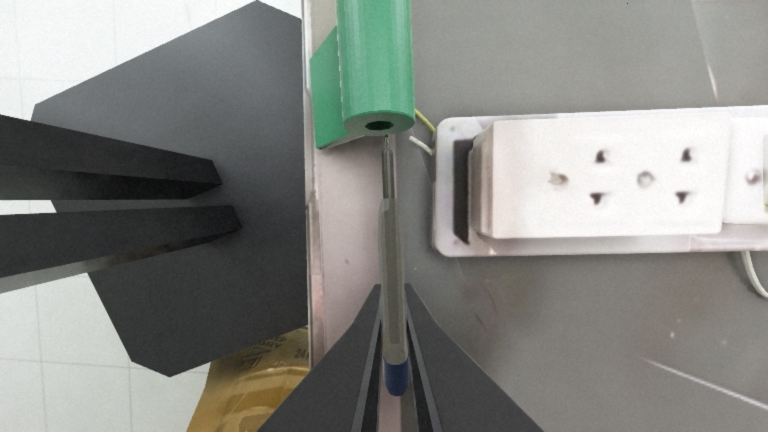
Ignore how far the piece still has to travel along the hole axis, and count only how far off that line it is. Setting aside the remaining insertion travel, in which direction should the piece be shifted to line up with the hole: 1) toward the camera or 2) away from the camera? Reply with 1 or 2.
1
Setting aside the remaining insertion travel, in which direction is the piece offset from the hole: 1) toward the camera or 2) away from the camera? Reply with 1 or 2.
2
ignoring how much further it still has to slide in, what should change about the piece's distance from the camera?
make it closer
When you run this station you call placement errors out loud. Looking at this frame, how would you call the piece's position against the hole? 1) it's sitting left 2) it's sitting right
2
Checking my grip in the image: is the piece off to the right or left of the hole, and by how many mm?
Right, 3.0 mm
